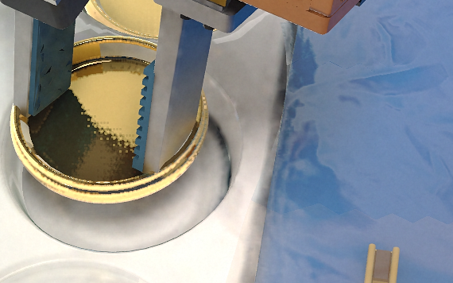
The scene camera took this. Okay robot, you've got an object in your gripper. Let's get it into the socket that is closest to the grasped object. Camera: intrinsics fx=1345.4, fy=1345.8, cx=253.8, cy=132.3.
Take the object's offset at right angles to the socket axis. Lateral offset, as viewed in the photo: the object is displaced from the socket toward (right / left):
Left

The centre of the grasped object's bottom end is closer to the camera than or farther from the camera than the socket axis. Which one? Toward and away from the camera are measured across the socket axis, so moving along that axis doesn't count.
Farther

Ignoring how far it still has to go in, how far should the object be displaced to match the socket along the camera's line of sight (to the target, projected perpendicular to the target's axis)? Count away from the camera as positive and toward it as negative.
-4.9 mm

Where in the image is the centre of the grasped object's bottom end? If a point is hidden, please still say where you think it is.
(111, 126)

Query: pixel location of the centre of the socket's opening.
(120, 143)

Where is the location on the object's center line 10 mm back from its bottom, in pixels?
(108, 108)

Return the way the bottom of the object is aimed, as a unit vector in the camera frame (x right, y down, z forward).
[0.00, 0.60, 0.80]

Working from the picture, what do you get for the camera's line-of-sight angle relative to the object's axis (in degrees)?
37

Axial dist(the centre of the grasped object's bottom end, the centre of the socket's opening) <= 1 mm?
No

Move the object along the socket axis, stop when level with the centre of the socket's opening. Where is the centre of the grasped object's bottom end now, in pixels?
(112, 133)

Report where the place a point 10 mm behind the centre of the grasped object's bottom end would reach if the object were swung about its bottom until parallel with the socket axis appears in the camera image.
(108, 109)
